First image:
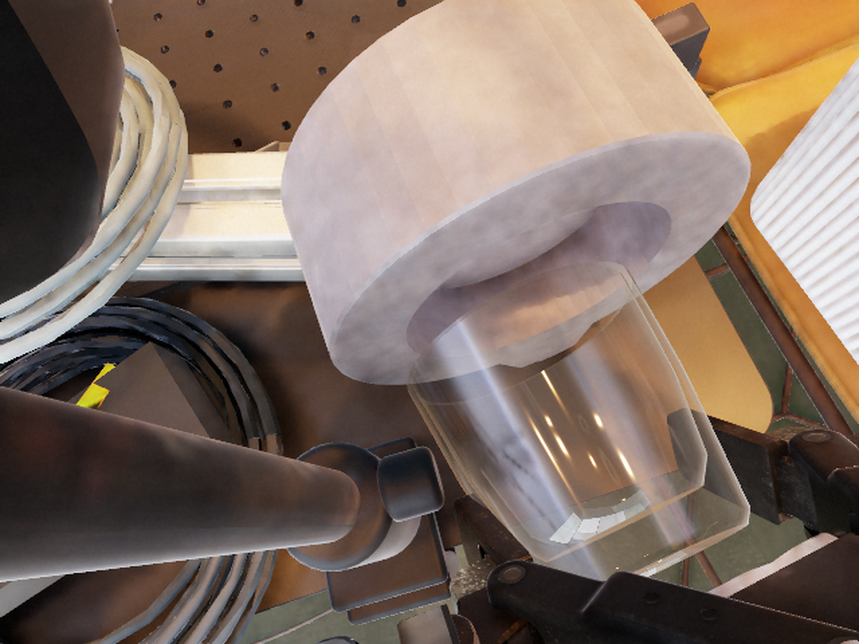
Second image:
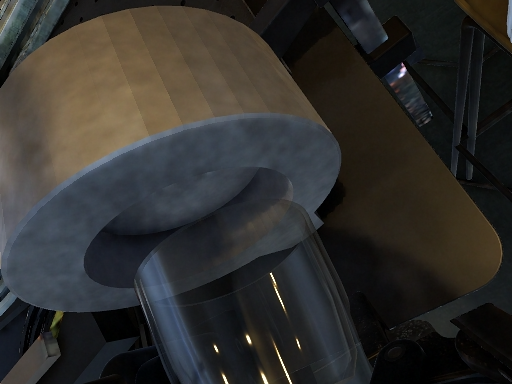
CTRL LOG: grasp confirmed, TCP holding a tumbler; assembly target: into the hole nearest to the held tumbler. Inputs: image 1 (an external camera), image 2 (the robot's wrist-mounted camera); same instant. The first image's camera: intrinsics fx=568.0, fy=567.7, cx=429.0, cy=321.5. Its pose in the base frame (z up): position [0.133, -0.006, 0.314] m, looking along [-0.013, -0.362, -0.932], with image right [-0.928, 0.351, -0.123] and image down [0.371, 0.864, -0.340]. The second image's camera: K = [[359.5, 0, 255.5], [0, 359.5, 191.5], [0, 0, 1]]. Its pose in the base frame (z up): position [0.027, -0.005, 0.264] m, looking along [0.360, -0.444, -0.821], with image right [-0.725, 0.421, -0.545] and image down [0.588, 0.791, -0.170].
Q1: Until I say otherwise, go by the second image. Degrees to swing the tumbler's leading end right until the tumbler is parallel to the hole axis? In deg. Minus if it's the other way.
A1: -1

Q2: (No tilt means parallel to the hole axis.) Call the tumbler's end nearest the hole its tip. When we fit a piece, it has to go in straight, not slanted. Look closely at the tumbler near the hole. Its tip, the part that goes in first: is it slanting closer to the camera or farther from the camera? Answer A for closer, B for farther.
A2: B

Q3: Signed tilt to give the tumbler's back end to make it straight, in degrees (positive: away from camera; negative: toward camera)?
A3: +7°

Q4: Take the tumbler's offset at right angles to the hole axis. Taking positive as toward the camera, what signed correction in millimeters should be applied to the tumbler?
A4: +22.0 mm

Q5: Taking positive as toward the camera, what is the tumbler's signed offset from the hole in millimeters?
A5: -22.0 mm

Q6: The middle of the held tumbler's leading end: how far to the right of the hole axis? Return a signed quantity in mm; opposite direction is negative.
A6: +6.8

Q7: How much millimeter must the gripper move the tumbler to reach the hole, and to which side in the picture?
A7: 6.8 mm to the left
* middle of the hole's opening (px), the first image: (537, 292)
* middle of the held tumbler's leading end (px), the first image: (521, 342)
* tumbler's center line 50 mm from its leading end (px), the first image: (605, 492)
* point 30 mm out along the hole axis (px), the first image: (585, 389)
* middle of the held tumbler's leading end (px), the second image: (228, 259)
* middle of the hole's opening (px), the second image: (199, 236)
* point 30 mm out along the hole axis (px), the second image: (230, 312)
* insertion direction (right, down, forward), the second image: [-0.42, -0.79, 0.44]
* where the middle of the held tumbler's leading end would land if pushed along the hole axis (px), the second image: (223, 248)
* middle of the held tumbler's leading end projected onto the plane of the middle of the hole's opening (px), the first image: (513, 327)

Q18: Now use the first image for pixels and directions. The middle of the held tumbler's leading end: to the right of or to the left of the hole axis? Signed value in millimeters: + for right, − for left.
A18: -10.7

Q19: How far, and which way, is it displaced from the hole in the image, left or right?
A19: 10.7 mm left
